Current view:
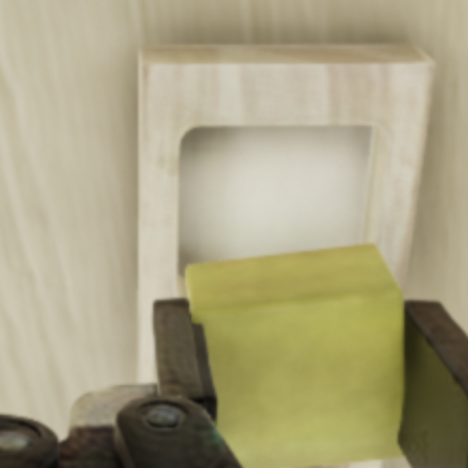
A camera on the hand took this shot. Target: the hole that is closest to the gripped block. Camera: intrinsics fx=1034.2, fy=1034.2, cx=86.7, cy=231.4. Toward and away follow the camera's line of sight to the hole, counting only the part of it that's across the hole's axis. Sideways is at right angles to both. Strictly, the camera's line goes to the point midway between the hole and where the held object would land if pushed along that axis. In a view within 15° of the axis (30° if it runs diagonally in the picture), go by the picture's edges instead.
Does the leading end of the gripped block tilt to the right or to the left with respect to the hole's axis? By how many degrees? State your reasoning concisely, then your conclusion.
Leading end at (285, 332)
10 mm back along its center line: (295, 364)
If it were straight, that would be at (296, 364)
The difference has a component of 1.2 px to the left
At about 6.33 px/mm, that's 1.2 / 6.33 = 0.2 mm
Its back end leans asin(0.2 / 10) = 1° that way, so its leading end points to the right
Answer: 1 deg right
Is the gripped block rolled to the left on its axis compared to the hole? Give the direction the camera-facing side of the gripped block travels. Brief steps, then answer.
Across its leading end, its midline runs from (192, 342) to (379, 321)
Matched to the hole, that would run from (192, 331) to (378, 332)
So it's rolled about 8° to the left
Answer: yes
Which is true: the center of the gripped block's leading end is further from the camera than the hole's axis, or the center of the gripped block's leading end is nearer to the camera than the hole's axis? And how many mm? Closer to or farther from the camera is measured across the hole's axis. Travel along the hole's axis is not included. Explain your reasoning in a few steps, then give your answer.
Leading end at (285, 332), hole at (278, 219)
Gap along the axis ≈ 34.4 mm
Pushed straight in, it lands at (254, 244)
Its miss has a component of 14.8 px further from the camera
Scale that way ≈ 4.53 px/mm
Offset = 14.8 / 4.53 = 3.3 mm
Answer: 3.3 mm further
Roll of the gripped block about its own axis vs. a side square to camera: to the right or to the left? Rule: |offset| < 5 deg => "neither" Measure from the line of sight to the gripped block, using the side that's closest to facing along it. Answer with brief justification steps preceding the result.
Across its leading end, its midline runs from (192, 342) to (379, 321)
Square to the camera, that would run from (196, 357) to (376, 306)
So it's rolled about 11° to the right
Answer: right
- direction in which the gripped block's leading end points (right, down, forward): [0.02, -0.42, 0.91]
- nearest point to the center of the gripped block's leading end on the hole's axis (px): (313, 304)
